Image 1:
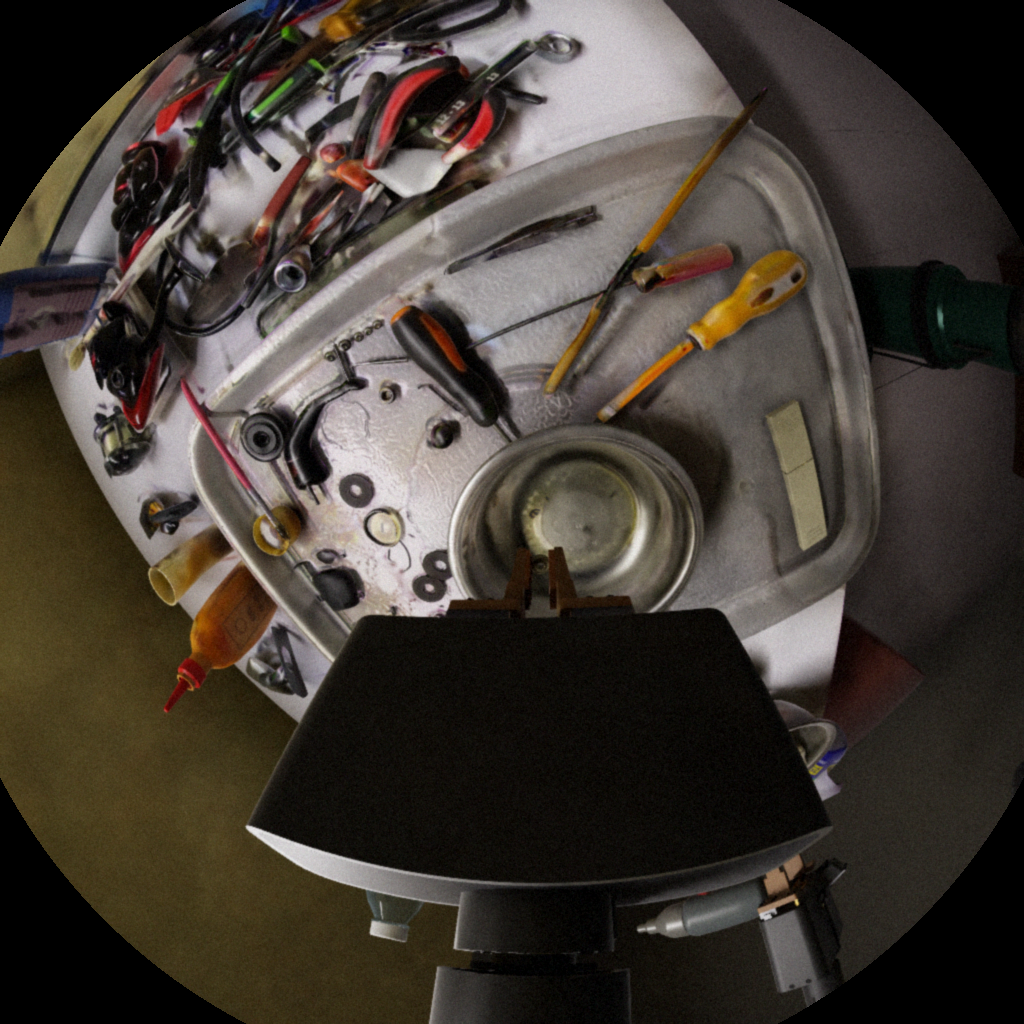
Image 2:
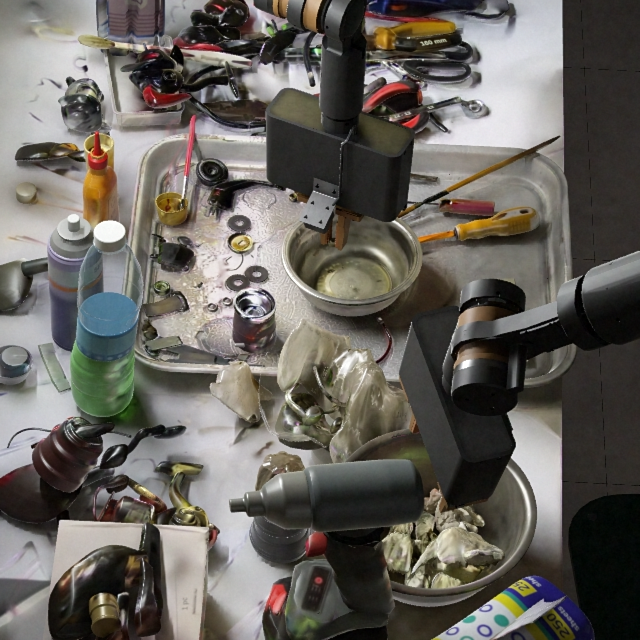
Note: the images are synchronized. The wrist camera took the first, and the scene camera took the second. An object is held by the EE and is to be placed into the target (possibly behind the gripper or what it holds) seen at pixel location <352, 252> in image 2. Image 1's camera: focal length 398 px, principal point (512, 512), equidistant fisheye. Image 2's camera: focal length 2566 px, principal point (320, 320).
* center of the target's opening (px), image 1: (579, 557)
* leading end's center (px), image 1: (540, 562)
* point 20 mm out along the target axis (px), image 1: (584, 579)
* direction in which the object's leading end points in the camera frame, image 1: [0.06, -0.42, 0.90]
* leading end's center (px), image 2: (333, 243)
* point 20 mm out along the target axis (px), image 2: (353, 238)
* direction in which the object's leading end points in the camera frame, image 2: [-0.04, 0.71, 0.70]
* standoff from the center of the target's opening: 3.0 mm
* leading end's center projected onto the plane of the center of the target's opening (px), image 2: (332, 246)
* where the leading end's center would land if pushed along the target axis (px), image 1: (540, 559)

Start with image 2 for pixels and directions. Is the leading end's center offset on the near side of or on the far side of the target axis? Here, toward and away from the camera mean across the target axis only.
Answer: far side

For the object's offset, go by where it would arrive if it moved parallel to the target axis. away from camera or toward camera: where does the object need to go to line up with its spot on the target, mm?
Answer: toward camera, 7.8 mm

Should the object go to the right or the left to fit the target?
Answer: It should go to the right.

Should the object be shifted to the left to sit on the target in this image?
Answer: No
